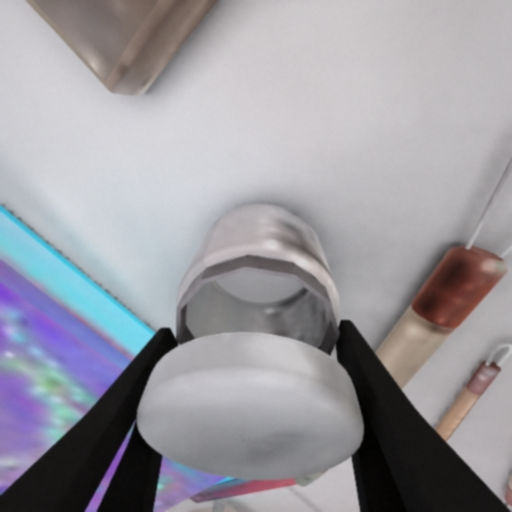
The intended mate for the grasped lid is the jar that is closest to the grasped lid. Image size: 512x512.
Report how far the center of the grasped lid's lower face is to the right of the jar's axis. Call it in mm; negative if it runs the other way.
0

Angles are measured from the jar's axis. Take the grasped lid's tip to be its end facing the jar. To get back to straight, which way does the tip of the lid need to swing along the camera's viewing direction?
Away from the camera

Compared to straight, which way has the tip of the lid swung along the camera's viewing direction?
Toward the camera

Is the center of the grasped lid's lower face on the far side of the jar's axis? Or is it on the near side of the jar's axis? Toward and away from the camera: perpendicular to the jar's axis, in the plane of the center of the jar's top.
far side

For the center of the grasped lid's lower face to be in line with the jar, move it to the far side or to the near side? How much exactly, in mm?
near side, 11 mm
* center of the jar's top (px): (255, 336)
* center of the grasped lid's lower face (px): (250, 400)
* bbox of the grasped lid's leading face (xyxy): [149, 332, 354, 444]
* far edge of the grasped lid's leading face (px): (247, 444)
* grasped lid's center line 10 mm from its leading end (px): (248, 437)
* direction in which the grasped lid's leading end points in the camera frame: [0.04, -0.55, 0.83]
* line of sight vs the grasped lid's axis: 62.2°
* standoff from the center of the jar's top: 15 mm
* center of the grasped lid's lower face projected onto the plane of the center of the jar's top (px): (253, 359)
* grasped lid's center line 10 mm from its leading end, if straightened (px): (248, 436)
